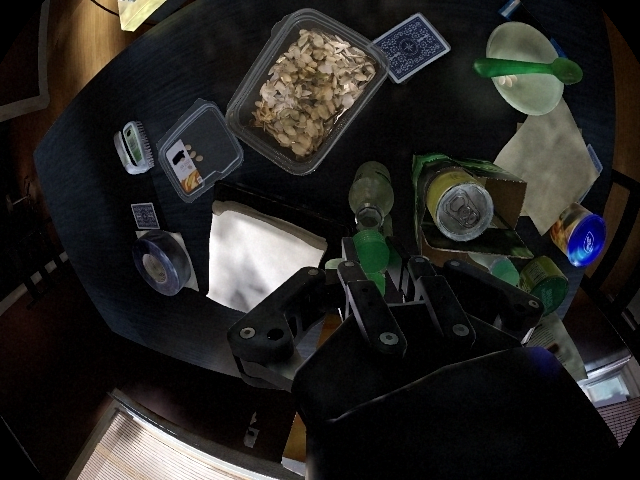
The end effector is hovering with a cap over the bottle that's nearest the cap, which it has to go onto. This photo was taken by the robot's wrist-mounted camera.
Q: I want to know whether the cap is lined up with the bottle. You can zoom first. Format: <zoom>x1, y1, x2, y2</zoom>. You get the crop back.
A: <zoom>320, 200, 420, 300</zoom>
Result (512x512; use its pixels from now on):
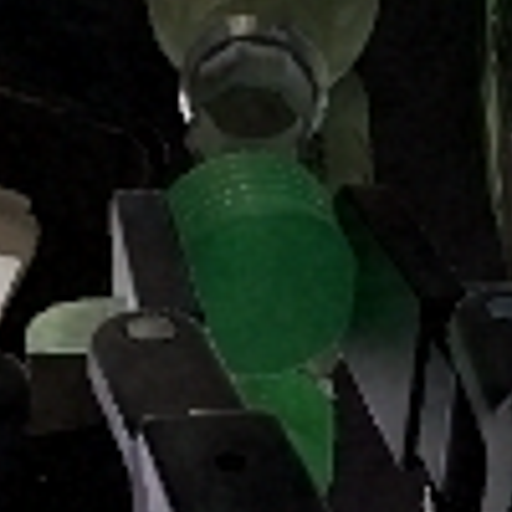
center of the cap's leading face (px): (240, 231)
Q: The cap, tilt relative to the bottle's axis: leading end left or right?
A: left
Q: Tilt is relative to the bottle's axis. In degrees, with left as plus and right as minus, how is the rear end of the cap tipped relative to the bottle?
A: -13°
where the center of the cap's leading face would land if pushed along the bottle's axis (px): (250, 136)
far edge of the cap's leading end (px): (231, 310)
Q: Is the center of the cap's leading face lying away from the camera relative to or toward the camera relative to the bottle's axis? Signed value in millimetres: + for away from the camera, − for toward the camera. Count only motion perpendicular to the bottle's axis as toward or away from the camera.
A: 0.4
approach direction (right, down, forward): [0.21, -0.47, 0.86]
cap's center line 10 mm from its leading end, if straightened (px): (236, 269)
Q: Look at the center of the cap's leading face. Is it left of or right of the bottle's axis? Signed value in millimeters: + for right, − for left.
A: 0.3
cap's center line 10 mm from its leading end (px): (253, 268)
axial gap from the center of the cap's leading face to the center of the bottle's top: 30.9 mm
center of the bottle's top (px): (248, 133)
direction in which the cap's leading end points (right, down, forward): [-0.01, -0.46, 0.89]
